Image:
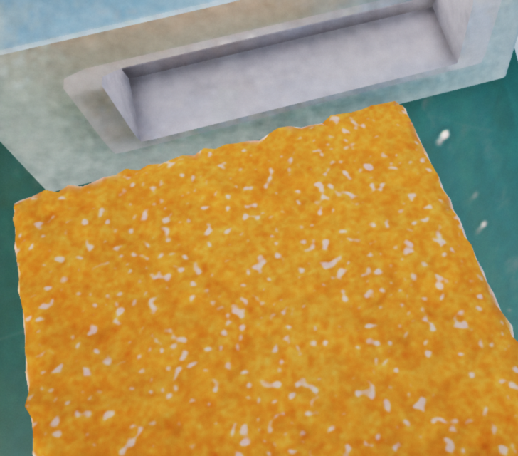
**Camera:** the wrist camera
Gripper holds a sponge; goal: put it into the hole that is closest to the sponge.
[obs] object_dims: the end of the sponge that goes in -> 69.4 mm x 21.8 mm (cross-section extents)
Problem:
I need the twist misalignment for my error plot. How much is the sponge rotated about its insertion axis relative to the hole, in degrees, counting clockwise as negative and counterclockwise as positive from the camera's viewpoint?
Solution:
-2°
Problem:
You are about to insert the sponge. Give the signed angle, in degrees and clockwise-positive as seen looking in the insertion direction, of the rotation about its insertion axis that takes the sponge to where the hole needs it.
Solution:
-2°
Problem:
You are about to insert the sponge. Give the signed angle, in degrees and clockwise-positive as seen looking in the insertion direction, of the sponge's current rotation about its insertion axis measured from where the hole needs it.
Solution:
+2°
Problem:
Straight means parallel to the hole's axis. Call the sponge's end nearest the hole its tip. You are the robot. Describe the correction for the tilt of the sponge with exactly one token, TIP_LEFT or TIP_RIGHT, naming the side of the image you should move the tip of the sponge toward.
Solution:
TIP_RIGHT
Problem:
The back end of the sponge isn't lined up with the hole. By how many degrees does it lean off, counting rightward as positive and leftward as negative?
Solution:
+2°
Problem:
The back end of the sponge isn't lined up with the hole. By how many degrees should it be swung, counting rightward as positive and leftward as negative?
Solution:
-2°
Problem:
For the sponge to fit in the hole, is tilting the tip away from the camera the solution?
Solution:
No
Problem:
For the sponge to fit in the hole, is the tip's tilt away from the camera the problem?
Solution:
Yes
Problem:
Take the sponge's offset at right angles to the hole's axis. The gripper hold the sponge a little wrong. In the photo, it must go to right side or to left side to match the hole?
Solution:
Right side
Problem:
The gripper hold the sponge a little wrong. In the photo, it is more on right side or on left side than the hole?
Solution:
Left side
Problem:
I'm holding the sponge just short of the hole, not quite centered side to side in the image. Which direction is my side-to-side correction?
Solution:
Rightward.
